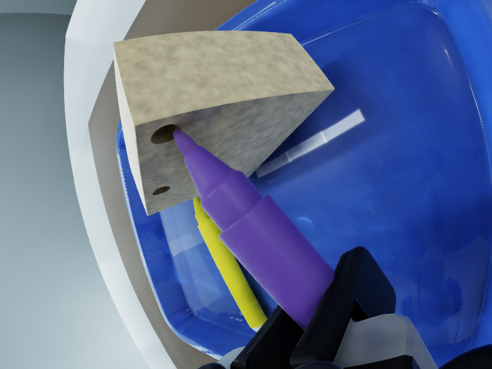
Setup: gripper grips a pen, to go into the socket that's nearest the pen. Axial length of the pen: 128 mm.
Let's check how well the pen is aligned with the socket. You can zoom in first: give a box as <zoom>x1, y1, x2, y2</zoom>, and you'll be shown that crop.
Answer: <zoom>100, 110, 240, 250</zoom>
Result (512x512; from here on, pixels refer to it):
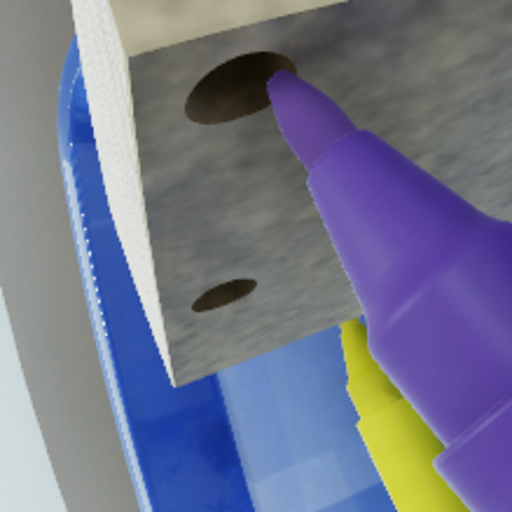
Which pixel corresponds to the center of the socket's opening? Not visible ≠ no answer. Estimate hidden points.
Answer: (241, 89)
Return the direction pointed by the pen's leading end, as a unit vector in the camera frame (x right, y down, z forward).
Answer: [-0.65, -0.76, 0.10]
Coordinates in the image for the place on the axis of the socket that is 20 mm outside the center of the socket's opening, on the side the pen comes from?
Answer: (349, 346)
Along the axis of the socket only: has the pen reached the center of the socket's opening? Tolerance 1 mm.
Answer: yes
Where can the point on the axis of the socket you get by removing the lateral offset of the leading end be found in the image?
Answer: (242, 91)
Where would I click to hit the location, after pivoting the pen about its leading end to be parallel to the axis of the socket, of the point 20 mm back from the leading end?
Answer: (386, 331)
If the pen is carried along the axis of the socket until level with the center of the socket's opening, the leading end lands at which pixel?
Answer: (272, 71)
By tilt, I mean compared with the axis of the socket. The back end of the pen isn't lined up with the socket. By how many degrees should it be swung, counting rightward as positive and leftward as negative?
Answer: -14°
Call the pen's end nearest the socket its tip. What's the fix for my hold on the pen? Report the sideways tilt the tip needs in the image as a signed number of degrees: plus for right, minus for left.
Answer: 14°
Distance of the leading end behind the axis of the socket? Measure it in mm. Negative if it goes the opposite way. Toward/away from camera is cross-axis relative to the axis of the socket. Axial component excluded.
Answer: -0.5
